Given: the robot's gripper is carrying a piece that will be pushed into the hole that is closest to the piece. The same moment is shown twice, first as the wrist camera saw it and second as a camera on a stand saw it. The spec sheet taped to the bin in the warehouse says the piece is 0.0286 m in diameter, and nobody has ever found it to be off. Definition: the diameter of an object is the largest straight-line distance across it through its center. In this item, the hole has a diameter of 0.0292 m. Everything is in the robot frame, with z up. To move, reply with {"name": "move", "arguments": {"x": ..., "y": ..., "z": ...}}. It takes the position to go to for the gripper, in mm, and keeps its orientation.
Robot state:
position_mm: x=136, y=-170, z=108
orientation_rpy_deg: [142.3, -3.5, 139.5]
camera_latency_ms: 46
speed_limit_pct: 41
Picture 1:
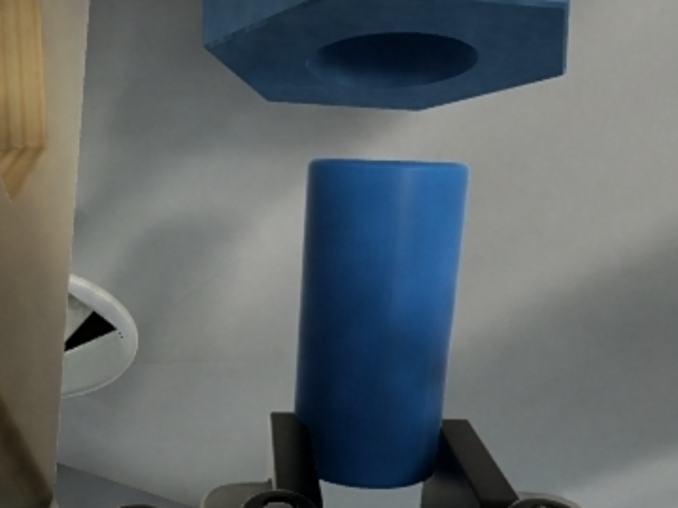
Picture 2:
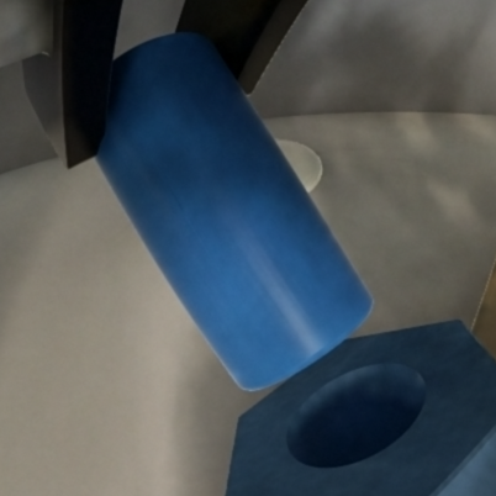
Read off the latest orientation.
[142.3, -3.5, 139.5]
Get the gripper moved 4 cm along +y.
{"name": "move", "arguments": {"x": 136, "y": -130, "z": 108}}
